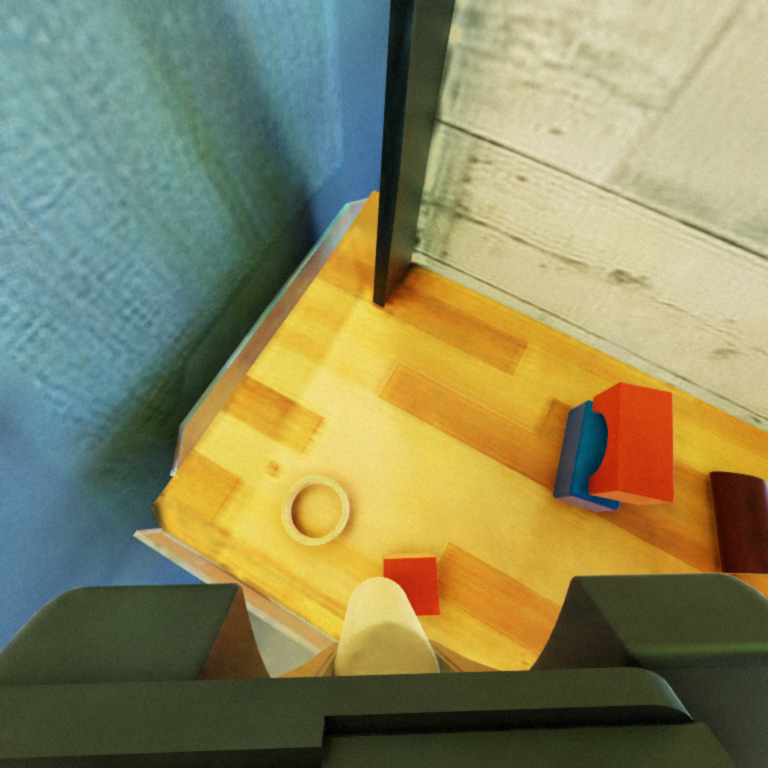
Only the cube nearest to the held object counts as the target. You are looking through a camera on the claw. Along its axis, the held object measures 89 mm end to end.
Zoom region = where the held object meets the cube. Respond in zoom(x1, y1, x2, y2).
zoom(270, 510, 510, 750)
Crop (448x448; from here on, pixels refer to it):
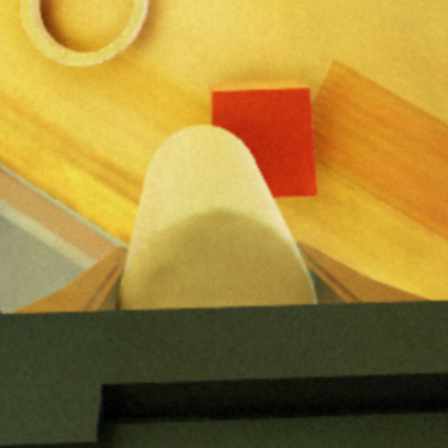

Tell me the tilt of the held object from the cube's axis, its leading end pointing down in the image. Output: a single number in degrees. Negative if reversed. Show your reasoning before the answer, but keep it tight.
Leading end at [202, 187]
50 mm back along its center line: [208, 244]
If it were straight, that would be at [206, 239]
The difference has a component of 5.5 px down in the image
At about 6.09 px/mm, that's 5.5 / 6.09 = 0.9 mm
Its rear end leans asin(0.9 / 50) = 1° that way, so its leading end points up in the image
Final answer: -1

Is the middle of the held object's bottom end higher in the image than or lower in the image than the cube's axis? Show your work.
Leading end at [202, 187], cube at [263, 143]
Gap along the axis ≈ 25.4 mm
Pushed straight on, it lands at [201, 170]
Its miss has a component of 26.9 px down in the image
Scale that way ≈ 3.94 px/mm
Offset = 26.9 / 3.94 = 6.8 mm
Final answer: Lower
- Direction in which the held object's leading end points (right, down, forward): [-0.04, 0.30, 0.95]
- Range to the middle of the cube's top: 24.5 cm
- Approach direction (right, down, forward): [-0.03, 0.32, 0.95]
